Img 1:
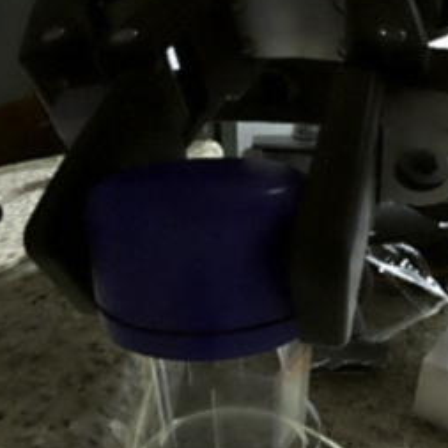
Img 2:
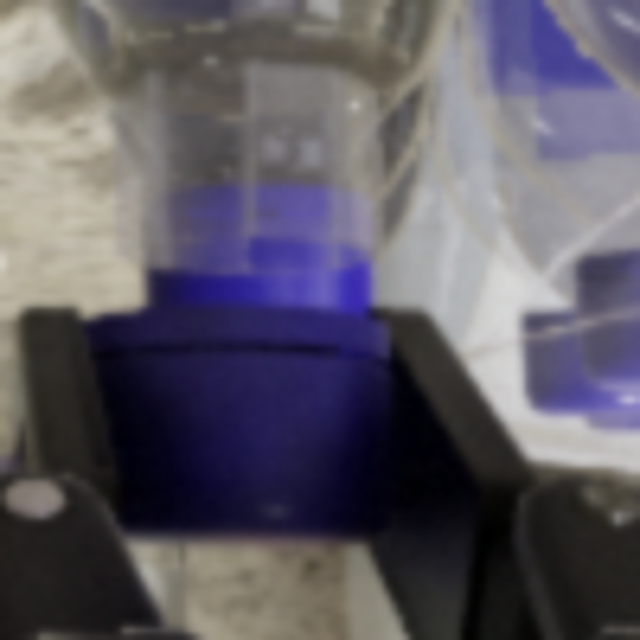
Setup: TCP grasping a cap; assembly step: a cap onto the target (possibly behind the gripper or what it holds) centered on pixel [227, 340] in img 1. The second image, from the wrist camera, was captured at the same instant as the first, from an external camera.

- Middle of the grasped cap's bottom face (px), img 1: (208, 306)
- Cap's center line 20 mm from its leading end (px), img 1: (201, 170)
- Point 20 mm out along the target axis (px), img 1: (222, 217)
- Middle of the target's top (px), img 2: (248, 255)
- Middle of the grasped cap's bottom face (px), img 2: (227, 331)
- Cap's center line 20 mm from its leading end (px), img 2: (232, 541)
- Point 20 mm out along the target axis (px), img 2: (253, 465)
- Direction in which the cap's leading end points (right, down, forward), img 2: [0.02, -0.96, 0.28]
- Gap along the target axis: 7.1 mm
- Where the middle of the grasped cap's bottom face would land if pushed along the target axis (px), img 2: (225, 259)
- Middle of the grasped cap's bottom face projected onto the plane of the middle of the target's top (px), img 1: (211, 347)
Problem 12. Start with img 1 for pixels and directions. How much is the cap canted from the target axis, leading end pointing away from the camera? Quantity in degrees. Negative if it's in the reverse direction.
-3
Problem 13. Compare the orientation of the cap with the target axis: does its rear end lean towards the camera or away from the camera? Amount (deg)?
Away, 3°
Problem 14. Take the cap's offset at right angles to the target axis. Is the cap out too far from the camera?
No
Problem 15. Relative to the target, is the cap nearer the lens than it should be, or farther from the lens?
Nearer
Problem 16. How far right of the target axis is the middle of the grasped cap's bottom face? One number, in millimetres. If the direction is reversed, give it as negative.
-2.6
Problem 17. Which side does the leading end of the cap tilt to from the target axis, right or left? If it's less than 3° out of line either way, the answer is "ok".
ok
